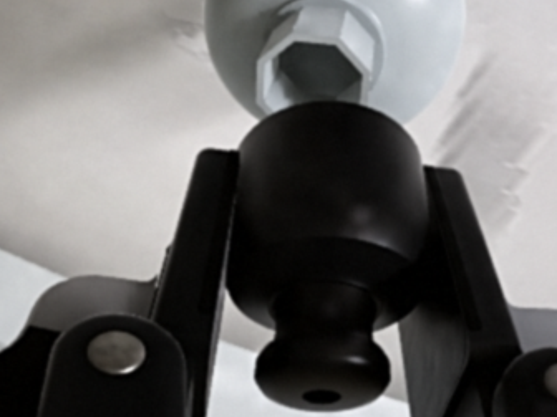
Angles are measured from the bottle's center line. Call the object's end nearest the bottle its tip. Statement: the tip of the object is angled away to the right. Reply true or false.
false

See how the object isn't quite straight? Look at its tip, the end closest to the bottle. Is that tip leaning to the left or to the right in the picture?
Left

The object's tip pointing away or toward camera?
toward

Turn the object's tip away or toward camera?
away

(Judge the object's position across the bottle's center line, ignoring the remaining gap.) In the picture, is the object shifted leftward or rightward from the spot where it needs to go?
It's shifted rightward.

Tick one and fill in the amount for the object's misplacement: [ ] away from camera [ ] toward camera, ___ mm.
Toward camera, 1.5 mm

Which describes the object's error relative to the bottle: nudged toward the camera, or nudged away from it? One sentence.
It's nudged toward the camera.
